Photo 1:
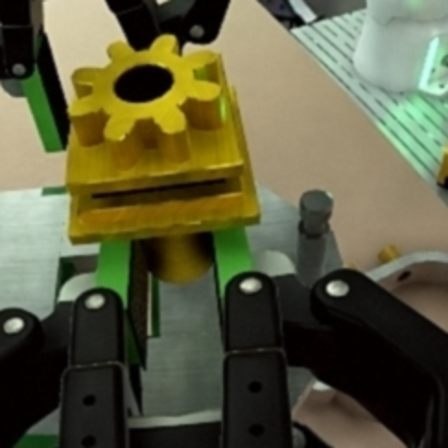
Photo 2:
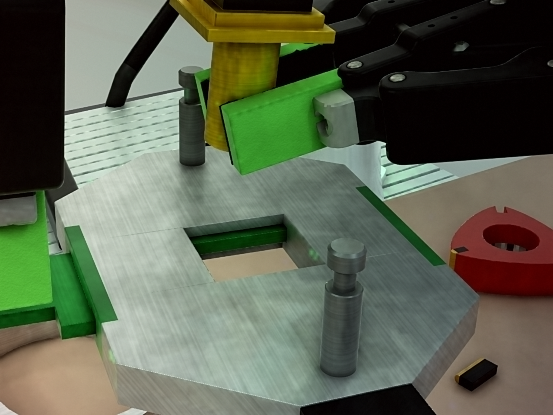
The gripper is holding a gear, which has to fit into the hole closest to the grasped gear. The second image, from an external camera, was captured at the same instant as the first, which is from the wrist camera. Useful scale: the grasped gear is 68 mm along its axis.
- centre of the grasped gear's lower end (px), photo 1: (179, 252)
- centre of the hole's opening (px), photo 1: (106, 294)
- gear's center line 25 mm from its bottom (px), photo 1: (169, 203)
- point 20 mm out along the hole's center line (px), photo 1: (93, 261)
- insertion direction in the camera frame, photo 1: [0.16, 0.78, 0.61]
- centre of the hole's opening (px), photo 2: (252, 245)
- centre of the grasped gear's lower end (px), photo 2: (236, 141)
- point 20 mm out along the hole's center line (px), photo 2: (253, 190)
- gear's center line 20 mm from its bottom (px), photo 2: (242, 85)
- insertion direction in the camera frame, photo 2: [-0.04, 0.89, 0.45]
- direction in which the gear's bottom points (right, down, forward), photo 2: [-0.12, 0.90, 0.43]
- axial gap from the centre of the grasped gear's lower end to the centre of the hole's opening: 25 mm
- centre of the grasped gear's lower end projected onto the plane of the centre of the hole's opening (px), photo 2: (234, 206)
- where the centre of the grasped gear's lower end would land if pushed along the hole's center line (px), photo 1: (187, 296)

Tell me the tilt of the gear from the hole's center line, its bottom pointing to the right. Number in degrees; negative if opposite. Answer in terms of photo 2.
-5

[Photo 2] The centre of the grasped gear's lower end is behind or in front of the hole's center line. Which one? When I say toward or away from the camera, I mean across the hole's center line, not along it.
behind

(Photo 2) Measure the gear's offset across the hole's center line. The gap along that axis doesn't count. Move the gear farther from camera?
No

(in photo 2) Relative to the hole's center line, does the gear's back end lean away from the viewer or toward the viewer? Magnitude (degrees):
1° away
